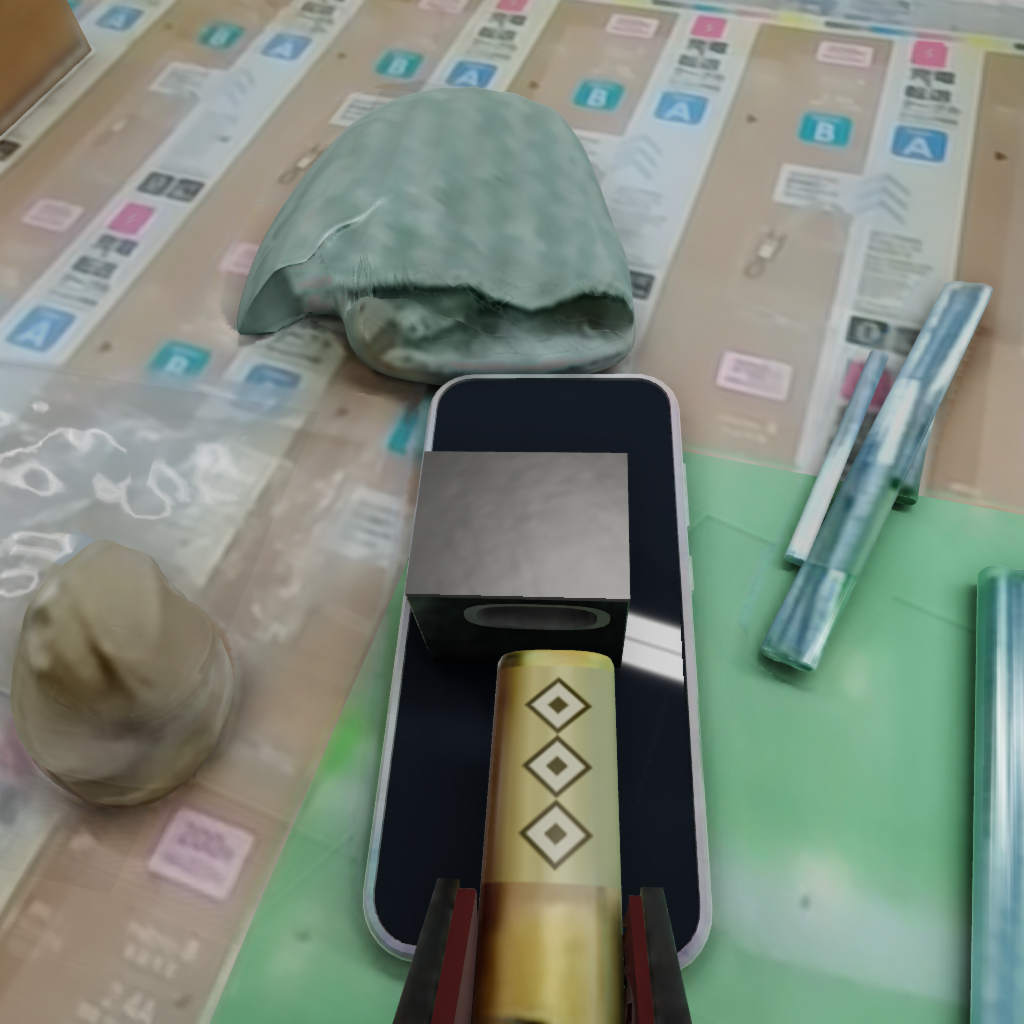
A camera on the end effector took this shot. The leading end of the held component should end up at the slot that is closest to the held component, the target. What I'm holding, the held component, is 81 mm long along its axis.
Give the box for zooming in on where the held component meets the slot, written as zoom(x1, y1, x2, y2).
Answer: zoom(300, 414, 910, 1024)
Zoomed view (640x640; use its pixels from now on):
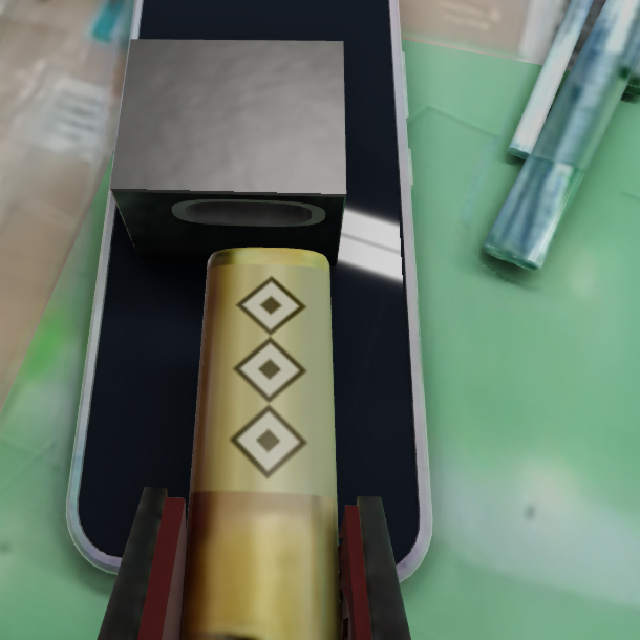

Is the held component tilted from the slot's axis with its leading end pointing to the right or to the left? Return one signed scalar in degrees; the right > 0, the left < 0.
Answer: 0

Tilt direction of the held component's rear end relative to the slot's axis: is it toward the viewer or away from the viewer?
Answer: Toward

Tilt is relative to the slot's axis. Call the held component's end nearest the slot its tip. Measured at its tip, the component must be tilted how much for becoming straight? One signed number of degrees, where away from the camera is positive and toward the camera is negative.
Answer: -11°

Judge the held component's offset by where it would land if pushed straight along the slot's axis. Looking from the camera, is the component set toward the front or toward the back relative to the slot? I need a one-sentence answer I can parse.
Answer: It is set toward the front.

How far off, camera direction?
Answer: 6.2 mm too close to the camera.

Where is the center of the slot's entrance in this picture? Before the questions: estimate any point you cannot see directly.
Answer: [248, 213]

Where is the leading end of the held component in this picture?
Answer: [268, 257]

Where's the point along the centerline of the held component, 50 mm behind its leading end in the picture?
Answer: [262, 526]

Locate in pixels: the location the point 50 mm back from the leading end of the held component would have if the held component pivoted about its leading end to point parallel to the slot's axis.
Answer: [259, 536]

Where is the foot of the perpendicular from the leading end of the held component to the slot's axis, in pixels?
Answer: [245, 267]

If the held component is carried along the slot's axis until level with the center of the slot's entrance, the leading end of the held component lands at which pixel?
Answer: [270, 202]
